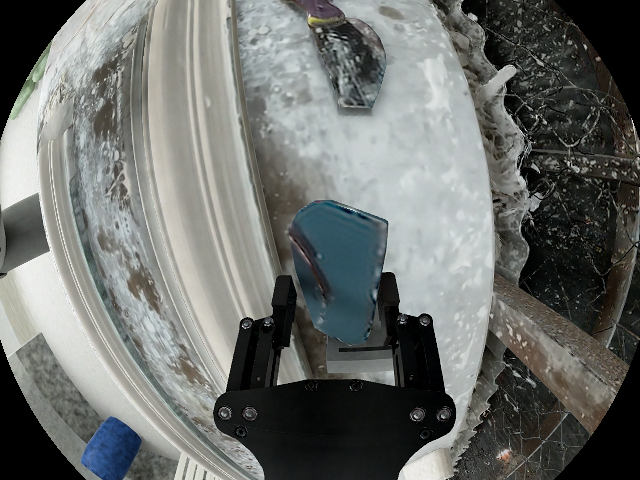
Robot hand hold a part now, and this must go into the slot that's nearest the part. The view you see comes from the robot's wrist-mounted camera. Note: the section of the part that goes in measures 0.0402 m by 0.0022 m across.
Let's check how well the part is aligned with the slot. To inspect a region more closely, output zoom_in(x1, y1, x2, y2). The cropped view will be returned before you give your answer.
zoom_in(200, 180, 420, 400)
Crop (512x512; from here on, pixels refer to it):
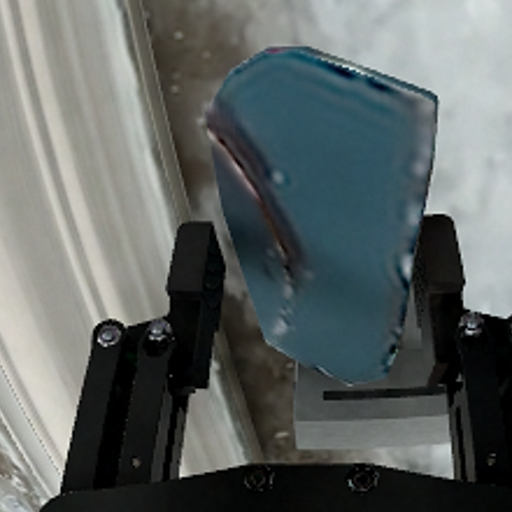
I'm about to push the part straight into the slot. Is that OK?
No. Roll the part 29° counterclockwise, as seen from its rear end. Move the part 22.6 mm right and 3.6 mm to the near side. Then slide it straight in.
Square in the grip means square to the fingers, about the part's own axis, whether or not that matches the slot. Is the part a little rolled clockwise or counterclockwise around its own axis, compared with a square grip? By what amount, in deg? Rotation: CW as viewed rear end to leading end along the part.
29° clockwise
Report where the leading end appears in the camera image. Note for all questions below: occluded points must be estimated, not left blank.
[319, 370]
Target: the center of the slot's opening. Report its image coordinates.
[391, 393]
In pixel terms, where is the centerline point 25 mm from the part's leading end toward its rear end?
[319, 333]
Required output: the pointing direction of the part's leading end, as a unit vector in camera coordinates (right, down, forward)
[0.06, 0.75, 0.66]
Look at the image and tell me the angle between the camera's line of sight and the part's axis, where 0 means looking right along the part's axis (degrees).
24
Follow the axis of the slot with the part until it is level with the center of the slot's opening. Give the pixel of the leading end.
[319, 372]
